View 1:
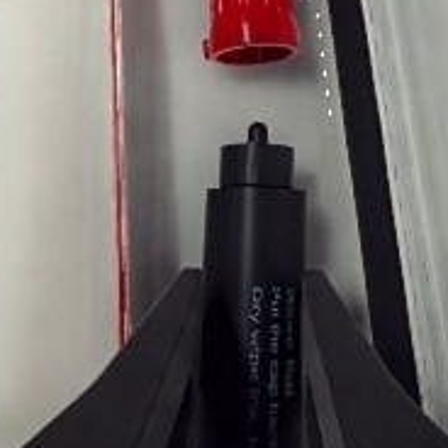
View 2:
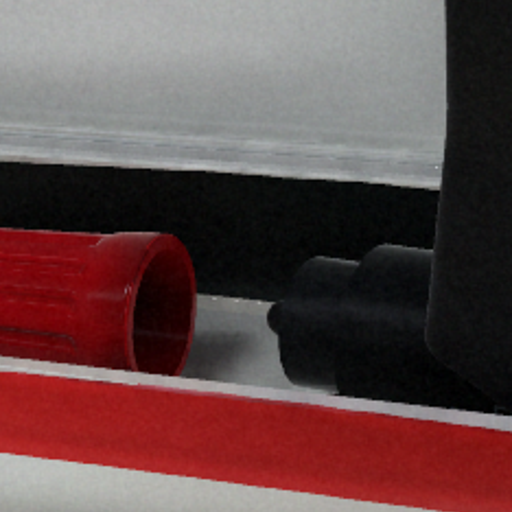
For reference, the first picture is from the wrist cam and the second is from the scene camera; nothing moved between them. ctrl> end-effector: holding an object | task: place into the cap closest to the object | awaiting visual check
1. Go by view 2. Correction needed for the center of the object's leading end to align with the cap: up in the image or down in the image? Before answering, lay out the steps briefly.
Leading end at [268, 315], cap at [162, 317]
Gap along the axis ≈ 13.0 mm
Pushed straight in, it lands at [157, 303]
Its miss has a component of 13.4 px up in the image
Scale that way ≈ 9.31 px/mm
Offset = 13.4 / 9.31 = 1.4 mm
Final answer: Down
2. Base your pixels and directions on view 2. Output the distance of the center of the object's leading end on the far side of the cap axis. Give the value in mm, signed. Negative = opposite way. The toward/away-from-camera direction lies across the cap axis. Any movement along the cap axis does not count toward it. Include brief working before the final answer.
View 2: leading end at [268, 315], cap at [162, 317]
View 1: leading end at [258, 120], cap at [254, 55]
Let g be the gap along the axis, d the offset away from view 2's camera, and s the offset downward in view 2
s ≈ -1.4 mm
In view 2 it looks 11.0 mm out along the axis: 0.91 g + 0.41 d = 11.0
In view 1 it looks -0.4 mm across the axis (right is positive): 0.72 d - 0.69 s = -0.4
Solving: g = 12.9 mm, d = -1.9 mm
Final answer: -1.9
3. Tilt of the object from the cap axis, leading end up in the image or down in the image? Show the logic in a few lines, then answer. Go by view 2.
Leading end at [268, 315]
10 mm back along its center line: [353, 329]
If it were straight, that would be at [358, 324]
The difference has a component of 4.8 px down in the image
At about 9.72 px/mm, that's 4.8 / 9.72 = 0.5 mm
Its rear end leans asin(0.5 / 10) = 3° that way, so its leading end points up in the image
Final answer: Up
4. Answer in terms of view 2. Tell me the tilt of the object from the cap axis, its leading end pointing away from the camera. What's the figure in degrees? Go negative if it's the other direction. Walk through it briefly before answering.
Leading end at [268, 315]
10 mm back along its center line: [353, 329]
If it were straight, that would be at [358, 324]
The difference has a component of 3.6 px towards the camera
At about 3.32 px/mm, that's 3.6 / 3.32 = 1.1 mm
Its rear end leans asin(1.1 / 10) = 6° that way, so its leading end points away from the camera
Final answer: 6
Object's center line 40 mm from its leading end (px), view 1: [251, 364]
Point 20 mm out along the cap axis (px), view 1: [263, 160]
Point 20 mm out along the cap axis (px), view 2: [336, 336]
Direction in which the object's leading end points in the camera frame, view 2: [-0.85, -0.16, 0.50]
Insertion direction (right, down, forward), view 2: [-0.90, -0.12, 0.41]
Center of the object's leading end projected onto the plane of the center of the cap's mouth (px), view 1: [252, 53]
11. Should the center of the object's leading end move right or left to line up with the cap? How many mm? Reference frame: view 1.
Right, 0.4 mm
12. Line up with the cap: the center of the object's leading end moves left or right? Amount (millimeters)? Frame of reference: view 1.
Right, 0.4 mm
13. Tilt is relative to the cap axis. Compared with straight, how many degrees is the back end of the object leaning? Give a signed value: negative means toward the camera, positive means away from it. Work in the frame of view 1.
-2°
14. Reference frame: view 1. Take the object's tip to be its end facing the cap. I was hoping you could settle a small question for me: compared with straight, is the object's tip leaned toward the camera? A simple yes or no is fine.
No
